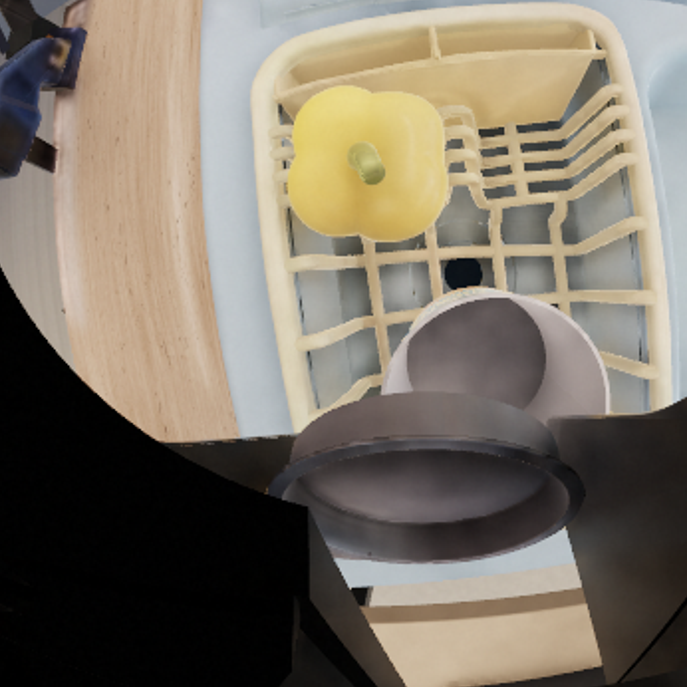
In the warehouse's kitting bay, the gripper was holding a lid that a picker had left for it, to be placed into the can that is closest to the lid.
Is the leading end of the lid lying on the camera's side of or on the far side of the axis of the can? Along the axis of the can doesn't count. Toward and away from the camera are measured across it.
Far side

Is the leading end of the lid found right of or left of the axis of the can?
Left

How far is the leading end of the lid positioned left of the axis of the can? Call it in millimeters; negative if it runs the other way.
19

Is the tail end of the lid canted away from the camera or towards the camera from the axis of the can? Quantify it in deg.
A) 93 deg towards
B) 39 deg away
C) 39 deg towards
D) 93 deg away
B

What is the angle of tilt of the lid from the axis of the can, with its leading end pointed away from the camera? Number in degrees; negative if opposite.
-39
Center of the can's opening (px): [498, 412]
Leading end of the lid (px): [425, 472]
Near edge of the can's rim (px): [481, 297]
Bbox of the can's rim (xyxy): [384, 297, 605, 513]
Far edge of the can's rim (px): [510, 512]
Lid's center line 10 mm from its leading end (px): [425, 513]
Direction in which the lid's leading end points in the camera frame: [-0.03, -0.77, 0.63]
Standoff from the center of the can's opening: 21 mm
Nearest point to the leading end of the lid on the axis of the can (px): [510, 439]
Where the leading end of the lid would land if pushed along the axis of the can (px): [427, 439]
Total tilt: 39 deg
